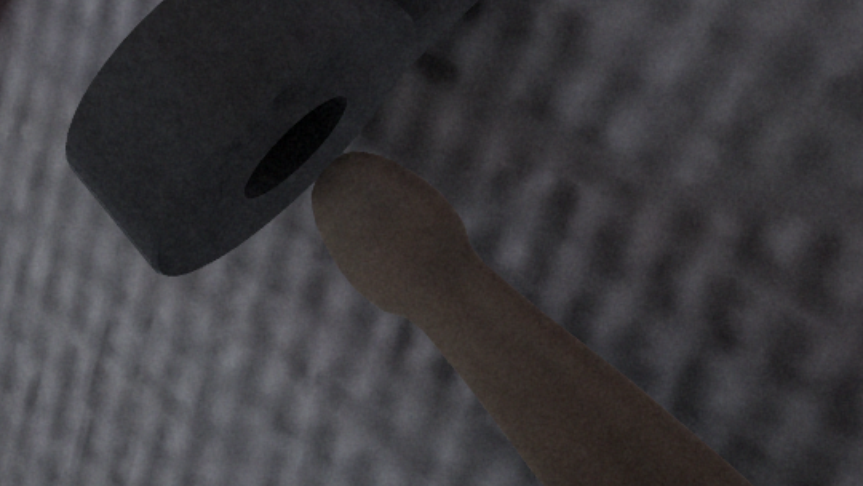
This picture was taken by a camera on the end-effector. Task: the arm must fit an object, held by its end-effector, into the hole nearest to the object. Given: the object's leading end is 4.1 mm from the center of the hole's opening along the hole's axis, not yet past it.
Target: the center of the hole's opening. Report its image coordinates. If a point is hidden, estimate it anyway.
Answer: [297, 147]
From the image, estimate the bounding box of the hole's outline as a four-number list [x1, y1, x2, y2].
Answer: [244, 96, 346, 198]
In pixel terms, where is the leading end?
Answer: [326, 167]
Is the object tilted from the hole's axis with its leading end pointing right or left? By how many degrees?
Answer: Left, 0.8°
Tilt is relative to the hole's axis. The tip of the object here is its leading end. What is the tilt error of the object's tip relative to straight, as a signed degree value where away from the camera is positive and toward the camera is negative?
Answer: -3.5°
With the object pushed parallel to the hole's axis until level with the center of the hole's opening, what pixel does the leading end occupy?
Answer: [302, 141]
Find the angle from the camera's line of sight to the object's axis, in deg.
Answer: 81.2°
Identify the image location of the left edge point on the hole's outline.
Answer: [246, 198]
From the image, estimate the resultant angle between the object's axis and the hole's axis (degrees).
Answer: 3.6°
